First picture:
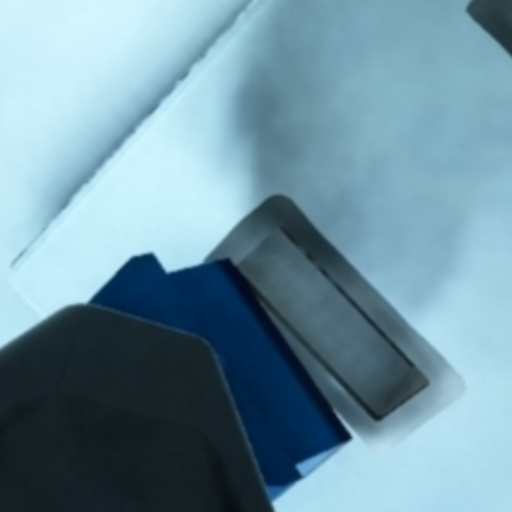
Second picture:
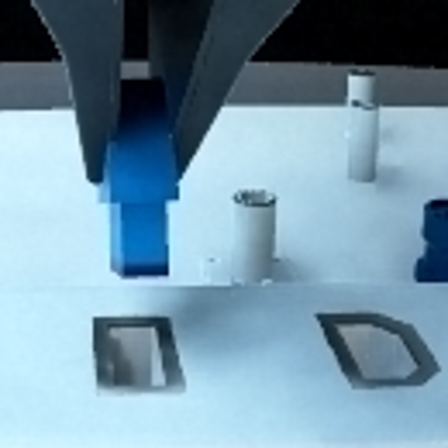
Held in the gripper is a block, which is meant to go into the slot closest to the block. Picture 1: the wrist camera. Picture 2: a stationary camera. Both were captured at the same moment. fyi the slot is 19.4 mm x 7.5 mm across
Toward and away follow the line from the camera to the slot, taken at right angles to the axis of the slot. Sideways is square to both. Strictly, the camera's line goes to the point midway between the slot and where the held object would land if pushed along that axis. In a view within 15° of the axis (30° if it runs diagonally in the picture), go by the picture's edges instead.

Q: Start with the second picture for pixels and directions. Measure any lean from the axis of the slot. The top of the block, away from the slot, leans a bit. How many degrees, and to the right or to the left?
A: 2° to the left

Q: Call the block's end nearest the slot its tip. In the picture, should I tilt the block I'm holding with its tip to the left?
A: Yes

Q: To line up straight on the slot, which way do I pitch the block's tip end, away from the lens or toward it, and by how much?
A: Away from the lens, 19°

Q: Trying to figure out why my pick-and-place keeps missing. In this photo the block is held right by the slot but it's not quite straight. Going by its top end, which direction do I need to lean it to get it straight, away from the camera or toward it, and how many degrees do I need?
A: Toward the camera, 19°

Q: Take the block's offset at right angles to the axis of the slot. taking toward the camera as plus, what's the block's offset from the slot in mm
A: -2.1 mm
